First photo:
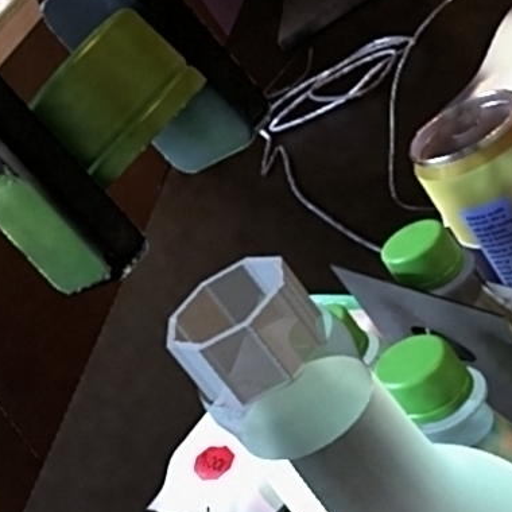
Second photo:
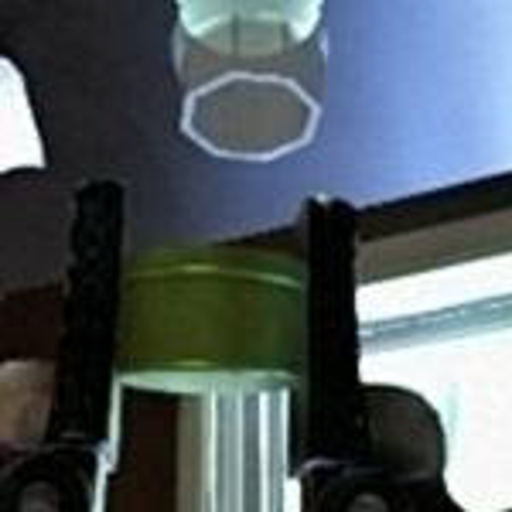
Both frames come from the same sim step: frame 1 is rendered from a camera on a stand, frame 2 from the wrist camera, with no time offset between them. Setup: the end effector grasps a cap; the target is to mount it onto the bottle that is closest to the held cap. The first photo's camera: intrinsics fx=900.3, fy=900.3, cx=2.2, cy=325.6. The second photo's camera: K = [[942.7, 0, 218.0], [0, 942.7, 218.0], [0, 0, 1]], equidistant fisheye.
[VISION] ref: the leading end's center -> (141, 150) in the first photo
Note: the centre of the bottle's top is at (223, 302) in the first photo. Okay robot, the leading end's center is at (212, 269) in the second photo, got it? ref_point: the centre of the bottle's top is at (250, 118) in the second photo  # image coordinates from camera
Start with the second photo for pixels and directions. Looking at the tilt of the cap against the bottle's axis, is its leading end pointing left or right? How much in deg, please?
Right, 1°

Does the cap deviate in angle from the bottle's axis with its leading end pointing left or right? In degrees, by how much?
Right, 1°

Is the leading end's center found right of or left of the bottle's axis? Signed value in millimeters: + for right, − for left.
-5.3

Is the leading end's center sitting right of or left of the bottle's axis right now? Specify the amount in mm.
Left, 5.3 mm

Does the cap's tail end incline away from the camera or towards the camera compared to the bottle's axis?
Away

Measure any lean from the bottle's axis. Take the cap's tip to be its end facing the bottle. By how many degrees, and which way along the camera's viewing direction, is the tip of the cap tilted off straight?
16° toward the camera
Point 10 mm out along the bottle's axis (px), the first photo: (186, 255)
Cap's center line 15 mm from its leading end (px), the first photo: (69, 81)
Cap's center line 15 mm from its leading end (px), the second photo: (209, 376)
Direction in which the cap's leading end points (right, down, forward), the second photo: [0.03, -0.96, 0.28]
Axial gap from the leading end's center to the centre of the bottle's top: 26.8 mm
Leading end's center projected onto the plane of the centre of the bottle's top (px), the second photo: (216, 119)
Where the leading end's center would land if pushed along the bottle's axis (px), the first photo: (239, 279)

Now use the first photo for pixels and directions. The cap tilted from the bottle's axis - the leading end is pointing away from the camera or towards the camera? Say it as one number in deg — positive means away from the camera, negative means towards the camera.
-14

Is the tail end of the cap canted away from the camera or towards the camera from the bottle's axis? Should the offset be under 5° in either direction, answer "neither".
Away
